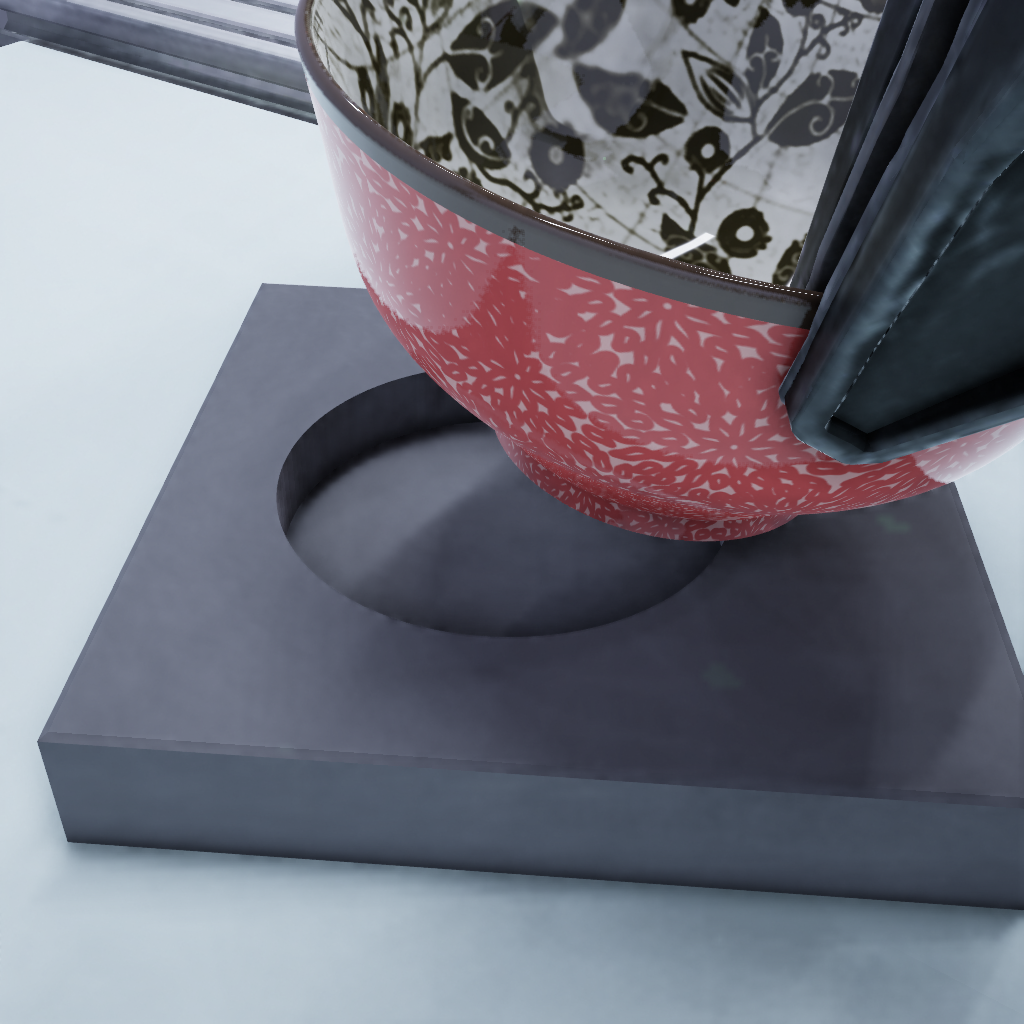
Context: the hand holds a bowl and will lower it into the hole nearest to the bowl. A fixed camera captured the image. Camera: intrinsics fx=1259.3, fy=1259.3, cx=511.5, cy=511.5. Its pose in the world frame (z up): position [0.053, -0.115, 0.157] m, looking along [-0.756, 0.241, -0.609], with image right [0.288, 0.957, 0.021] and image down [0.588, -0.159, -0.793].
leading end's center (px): [656, 432]
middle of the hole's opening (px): [505, 481]
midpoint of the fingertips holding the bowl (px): [781, 357]
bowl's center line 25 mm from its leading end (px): [694, 294]
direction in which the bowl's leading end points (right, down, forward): [-0.15, 0.76, 0.63]
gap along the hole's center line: 10.6 mm
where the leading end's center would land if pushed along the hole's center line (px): [650, 486]
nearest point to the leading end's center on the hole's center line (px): [506, 427]
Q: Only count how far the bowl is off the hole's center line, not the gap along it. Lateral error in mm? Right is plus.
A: 23.6 mm
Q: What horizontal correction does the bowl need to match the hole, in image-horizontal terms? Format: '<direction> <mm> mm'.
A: left 23.6 mm
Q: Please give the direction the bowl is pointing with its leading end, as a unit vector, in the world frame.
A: [-0.07, -0.11, -0.99]
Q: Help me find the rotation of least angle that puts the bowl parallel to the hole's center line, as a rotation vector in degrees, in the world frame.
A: [7, -4, 0]
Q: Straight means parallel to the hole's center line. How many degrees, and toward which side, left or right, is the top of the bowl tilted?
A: 7.7 degrees, right
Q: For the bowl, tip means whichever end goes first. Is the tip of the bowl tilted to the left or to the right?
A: The tip is tilted to the left.
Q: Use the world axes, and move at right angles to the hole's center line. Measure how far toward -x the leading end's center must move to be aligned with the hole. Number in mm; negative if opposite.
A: 7.4
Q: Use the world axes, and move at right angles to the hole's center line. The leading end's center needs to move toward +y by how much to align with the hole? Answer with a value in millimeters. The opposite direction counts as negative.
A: -22.4
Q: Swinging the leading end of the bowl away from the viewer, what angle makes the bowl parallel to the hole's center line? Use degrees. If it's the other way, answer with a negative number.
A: -1.6
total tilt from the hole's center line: 7.9°
